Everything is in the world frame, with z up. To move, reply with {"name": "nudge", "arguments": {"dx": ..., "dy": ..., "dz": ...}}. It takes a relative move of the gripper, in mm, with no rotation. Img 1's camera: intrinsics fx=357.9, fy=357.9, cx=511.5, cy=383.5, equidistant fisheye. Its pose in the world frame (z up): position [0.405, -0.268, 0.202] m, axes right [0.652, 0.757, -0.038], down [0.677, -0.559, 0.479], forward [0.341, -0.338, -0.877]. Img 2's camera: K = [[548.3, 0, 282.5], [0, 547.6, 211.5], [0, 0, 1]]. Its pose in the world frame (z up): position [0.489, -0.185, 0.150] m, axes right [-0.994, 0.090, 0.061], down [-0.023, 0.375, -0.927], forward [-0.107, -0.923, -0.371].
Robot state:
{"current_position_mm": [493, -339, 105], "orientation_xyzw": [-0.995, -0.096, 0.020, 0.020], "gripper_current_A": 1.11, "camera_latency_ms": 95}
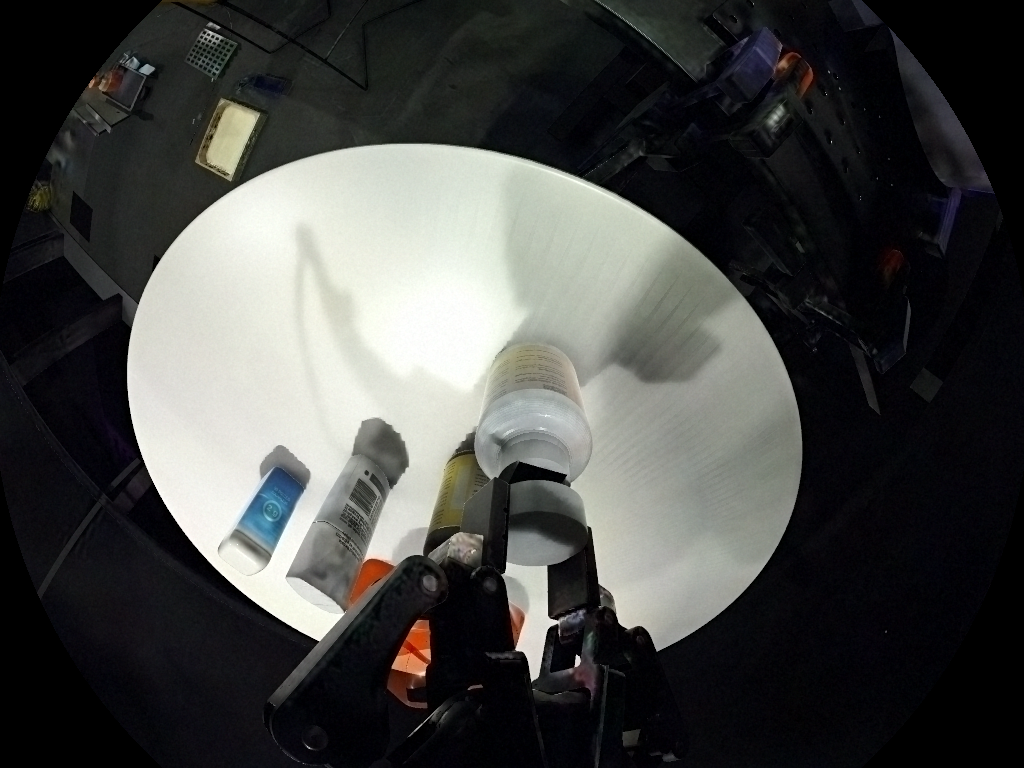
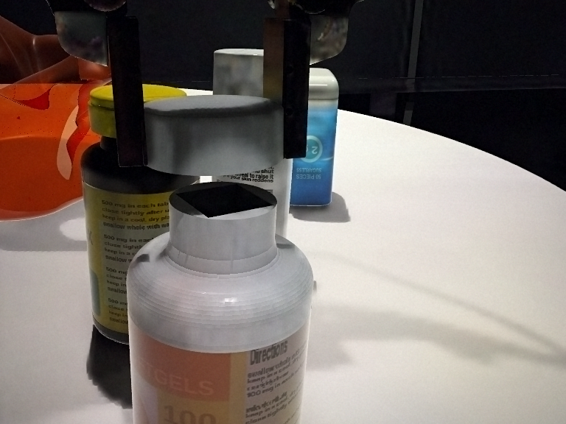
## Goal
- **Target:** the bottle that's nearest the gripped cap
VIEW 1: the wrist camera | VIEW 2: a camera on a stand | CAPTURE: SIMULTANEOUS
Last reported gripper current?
1.11 A
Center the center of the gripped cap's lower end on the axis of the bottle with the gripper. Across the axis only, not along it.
{"name": "nudge", "arguments": {"dx": -3, "dy": 2, "dz": 0}}
